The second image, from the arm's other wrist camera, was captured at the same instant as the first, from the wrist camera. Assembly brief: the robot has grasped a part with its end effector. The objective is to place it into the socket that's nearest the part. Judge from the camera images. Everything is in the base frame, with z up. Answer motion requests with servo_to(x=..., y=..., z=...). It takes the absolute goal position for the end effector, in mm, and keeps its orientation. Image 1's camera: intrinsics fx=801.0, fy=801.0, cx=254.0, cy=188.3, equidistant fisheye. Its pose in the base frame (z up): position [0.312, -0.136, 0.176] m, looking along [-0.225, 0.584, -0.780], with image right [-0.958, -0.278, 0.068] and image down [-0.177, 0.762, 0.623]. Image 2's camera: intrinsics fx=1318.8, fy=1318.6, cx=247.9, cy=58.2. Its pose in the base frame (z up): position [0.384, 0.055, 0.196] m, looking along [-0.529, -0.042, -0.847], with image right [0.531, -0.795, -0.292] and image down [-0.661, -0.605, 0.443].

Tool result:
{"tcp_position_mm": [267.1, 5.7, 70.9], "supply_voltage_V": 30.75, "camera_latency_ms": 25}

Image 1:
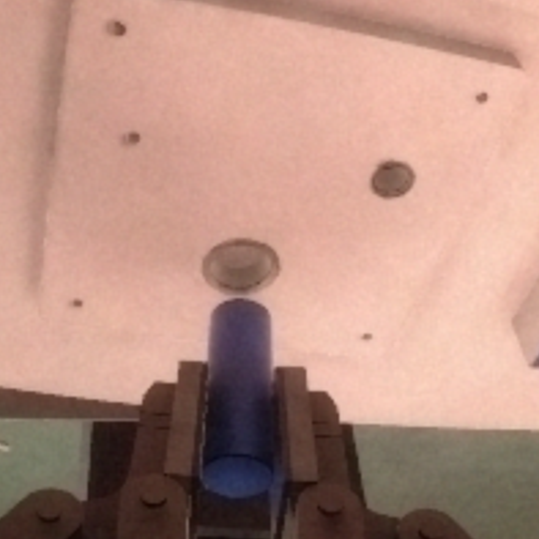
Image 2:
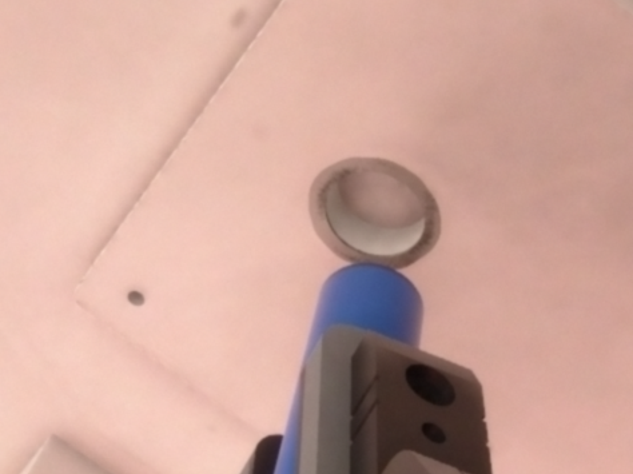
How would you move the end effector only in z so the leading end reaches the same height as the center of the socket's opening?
servo_to(x=267.1, y=5.7, z=47.2)
